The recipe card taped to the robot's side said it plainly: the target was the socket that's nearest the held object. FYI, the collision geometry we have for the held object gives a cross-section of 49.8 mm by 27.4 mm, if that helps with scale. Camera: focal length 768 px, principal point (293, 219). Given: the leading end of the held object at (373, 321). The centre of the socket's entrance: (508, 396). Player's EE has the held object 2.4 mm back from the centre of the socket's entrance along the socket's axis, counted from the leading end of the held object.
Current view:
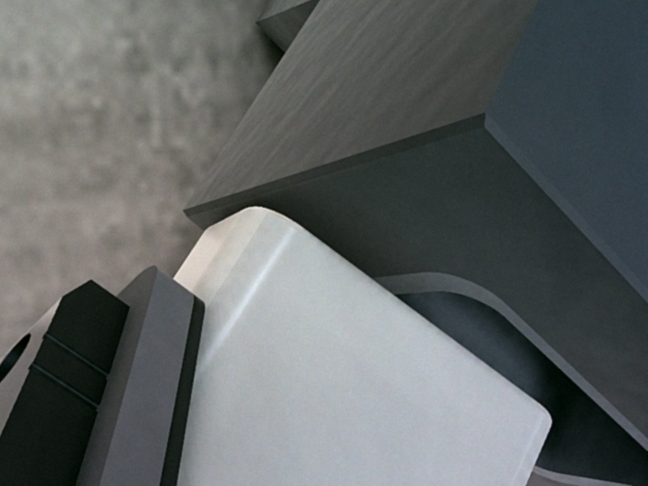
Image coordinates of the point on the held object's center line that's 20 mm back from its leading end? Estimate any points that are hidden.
(301, 453)

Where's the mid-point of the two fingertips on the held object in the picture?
(300, 473)

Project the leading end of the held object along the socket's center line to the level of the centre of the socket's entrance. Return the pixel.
(380, 306)

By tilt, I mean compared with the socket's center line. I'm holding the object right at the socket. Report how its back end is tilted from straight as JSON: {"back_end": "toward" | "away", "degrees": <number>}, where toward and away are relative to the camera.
{"back_end": "away", "degrees": 4.9}

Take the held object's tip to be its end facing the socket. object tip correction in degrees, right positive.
-3.3

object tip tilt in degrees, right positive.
3.3

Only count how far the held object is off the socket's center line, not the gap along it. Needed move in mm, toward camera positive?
-11 mm

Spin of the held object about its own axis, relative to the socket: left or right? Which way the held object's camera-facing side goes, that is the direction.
Left
